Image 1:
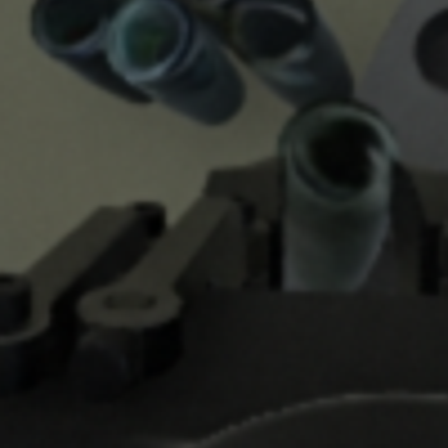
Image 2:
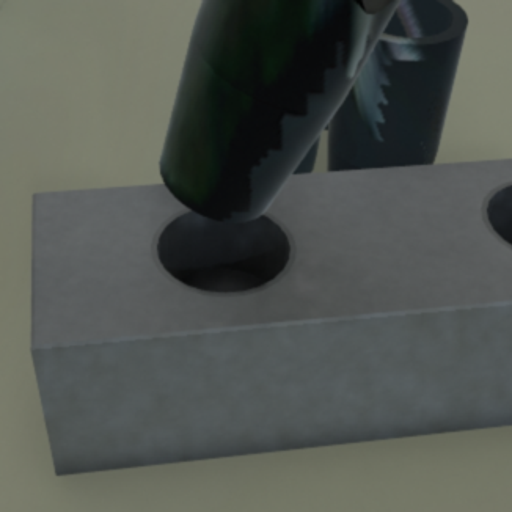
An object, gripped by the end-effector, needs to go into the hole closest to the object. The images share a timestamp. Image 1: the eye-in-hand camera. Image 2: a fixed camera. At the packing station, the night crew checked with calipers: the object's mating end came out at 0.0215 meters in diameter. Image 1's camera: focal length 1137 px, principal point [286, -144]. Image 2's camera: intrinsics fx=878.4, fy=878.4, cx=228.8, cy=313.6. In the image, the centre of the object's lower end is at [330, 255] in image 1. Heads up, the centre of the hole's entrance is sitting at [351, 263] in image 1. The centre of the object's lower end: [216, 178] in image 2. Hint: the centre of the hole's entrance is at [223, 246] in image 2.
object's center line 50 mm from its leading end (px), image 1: [337, 157]
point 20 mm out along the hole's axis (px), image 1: [330, 247]
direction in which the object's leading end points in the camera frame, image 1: [0.00, 0.65, 0.76]
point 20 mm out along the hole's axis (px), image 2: [226, 145]
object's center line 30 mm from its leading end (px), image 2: [290, 18]
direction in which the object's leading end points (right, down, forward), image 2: [-0.34, 0.60, 0.73]
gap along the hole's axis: 13.0 mm
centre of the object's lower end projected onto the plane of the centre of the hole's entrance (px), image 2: [215, 241]
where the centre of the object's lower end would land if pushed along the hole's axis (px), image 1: [343, 264]

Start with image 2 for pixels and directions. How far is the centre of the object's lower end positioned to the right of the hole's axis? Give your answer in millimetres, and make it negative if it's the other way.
-1.4

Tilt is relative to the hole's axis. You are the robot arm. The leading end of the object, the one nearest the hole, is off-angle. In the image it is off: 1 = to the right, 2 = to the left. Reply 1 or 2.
2

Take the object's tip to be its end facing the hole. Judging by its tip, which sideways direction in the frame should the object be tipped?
Right

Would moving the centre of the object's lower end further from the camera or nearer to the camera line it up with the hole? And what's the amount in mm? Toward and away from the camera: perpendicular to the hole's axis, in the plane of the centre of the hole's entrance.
nearer, 1.3 mm

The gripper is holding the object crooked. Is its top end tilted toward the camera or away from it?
toward

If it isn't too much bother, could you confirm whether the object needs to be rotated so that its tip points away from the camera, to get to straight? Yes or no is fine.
No
